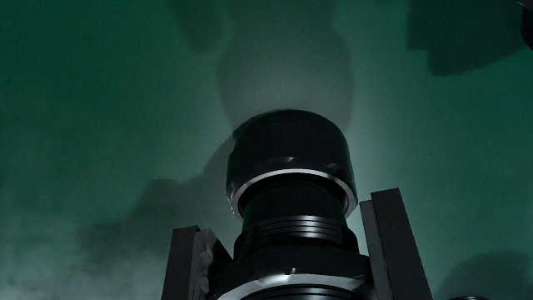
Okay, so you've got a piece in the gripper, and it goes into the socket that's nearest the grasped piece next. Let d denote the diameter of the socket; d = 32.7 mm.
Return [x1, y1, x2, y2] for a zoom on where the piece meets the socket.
[150, 50, 400, 300]
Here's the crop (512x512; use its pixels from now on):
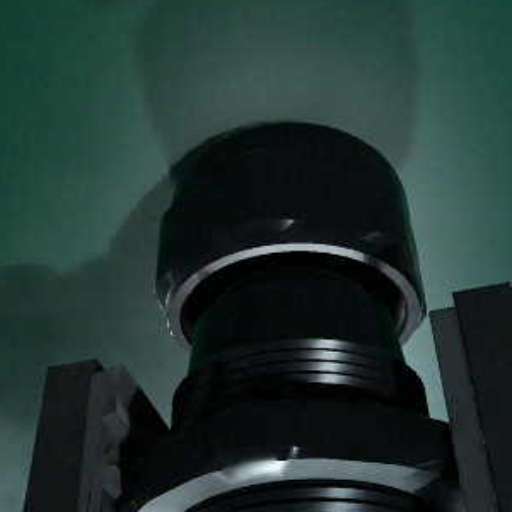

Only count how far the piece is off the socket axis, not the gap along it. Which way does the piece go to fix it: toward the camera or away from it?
Away from the camera, 8 mm.

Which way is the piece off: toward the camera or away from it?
Toward the camera, 8 mm.

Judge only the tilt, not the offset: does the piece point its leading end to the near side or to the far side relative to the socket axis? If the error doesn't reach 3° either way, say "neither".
neither

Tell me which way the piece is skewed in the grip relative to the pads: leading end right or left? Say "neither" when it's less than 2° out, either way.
neither

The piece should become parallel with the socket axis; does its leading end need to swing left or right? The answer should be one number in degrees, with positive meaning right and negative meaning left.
0.6
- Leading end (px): [292, 309]
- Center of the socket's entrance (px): [293, 321]
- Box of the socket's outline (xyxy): [182, 252, 404, 377]
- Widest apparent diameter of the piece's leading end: 162 px
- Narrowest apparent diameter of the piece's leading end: 92 px
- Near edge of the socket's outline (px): [290, 252]
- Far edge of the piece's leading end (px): [294, 352]
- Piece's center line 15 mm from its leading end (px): [298, 406]
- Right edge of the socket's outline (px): [405, 316]
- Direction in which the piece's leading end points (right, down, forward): [-0.01, -0.75, 0.66]
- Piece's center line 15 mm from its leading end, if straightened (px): [297, 406]
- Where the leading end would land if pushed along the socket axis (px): [291, 287]
